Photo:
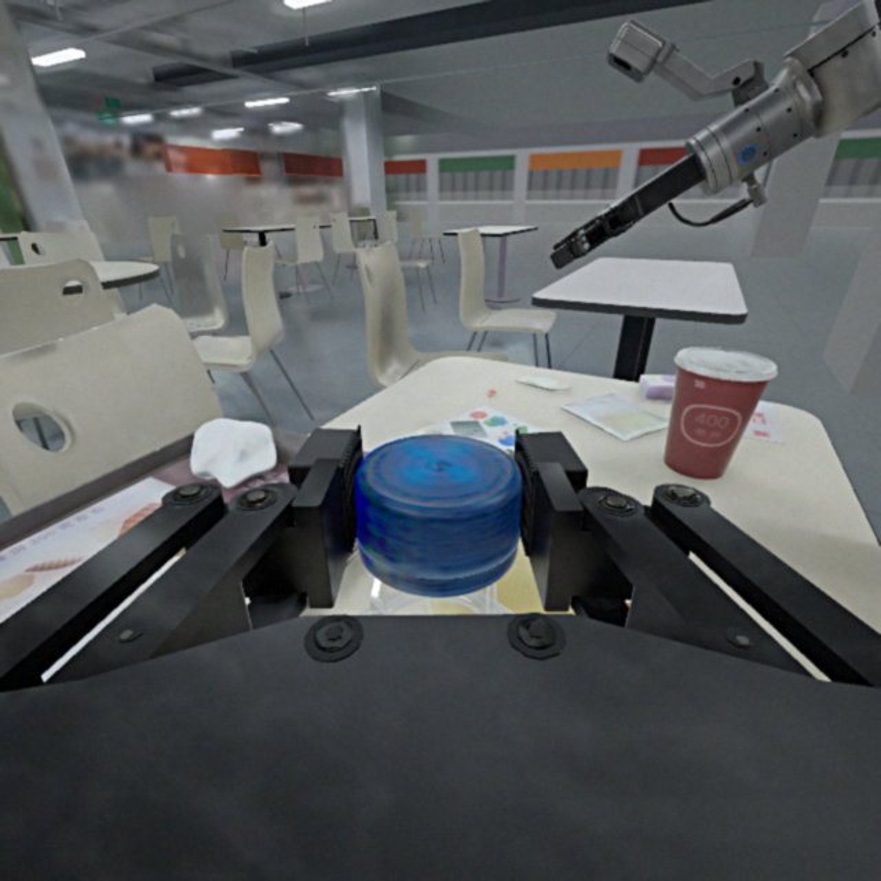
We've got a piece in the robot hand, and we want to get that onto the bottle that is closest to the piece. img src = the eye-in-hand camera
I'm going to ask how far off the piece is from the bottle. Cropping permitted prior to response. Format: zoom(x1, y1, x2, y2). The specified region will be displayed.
zoom(280, 450, 580, 750)
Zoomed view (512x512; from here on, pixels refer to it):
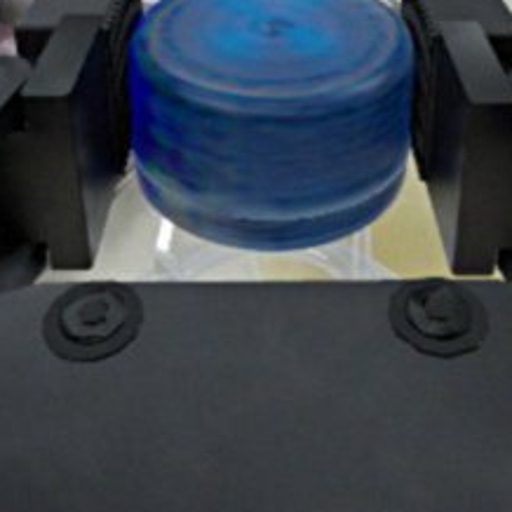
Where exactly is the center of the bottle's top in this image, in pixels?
(265, 225)
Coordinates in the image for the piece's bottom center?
(270, 155)
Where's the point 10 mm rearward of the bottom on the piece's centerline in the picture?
(271, 82)
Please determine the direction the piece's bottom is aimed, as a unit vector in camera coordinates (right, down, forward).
[-0.02, 0.91, 0.42]
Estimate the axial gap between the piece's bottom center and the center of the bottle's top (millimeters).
7.5
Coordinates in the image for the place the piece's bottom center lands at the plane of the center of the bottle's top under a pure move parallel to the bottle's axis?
(270, 203)
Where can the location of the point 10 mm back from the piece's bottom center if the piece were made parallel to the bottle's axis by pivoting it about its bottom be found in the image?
(269, 85)
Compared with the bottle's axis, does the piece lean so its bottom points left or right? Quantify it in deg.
1° left
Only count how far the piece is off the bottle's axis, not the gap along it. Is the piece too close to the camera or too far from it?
Too far
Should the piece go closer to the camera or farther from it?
Closer
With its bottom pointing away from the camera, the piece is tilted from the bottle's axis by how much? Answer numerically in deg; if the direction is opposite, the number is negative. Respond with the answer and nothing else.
-3
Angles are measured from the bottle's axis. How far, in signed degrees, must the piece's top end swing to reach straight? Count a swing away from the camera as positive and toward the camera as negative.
-3°
